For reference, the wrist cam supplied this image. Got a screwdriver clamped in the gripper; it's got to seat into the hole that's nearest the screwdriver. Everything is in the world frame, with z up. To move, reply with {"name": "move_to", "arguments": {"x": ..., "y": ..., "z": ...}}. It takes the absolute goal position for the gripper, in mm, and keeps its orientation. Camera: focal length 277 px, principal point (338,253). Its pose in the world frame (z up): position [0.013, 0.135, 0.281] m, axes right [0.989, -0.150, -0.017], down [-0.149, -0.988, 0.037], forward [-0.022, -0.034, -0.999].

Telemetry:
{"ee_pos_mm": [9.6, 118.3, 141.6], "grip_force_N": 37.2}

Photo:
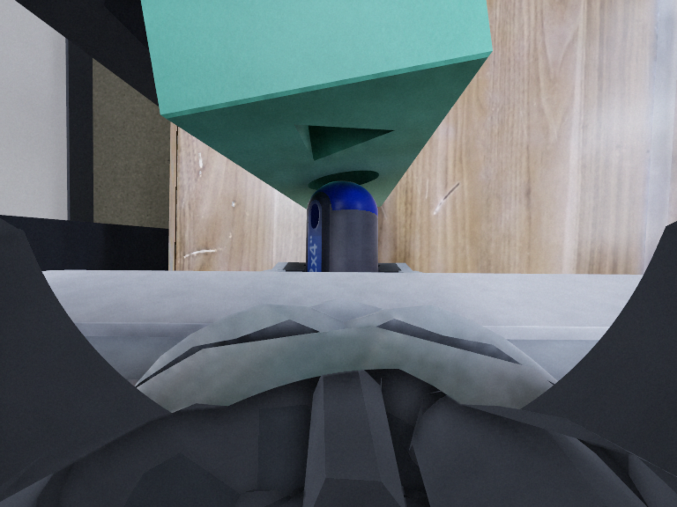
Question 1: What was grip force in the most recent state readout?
37.2 N

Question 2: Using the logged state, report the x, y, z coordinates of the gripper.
[9.6, 118.3, 141.6]
